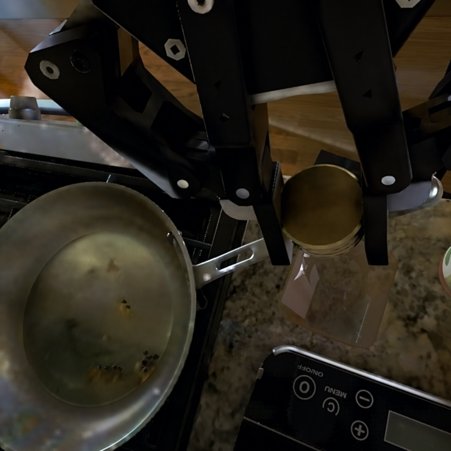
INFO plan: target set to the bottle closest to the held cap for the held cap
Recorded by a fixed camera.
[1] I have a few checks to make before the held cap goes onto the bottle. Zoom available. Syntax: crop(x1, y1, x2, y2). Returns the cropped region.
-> crop(211, 110, 451, 350)
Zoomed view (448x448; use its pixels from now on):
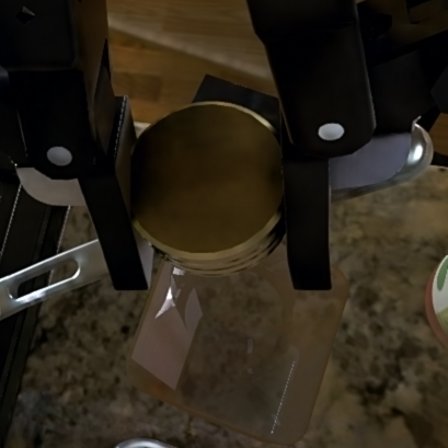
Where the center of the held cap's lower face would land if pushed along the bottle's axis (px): (213, 206)
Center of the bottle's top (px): (232, 281)
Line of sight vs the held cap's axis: 18°
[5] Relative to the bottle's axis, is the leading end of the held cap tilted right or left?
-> Right
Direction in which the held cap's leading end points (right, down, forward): [0.35, 0.27, 0.90]
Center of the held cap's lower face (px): (213, 202)
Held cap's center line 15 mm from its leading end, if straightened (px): (210, 178)
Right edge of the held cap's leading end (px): (293, 194)
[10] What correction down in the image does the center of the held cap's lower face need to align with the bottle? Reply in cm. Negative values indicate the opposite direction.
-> 1.6
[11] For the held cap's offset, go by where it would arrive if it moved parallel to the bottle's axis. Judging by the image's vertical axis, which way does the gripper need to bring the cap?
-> Down
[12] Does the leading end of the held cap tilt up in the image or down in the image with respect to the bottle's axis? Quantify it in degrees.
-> 0°
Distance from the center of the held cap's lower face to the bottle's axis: 1.6 cm
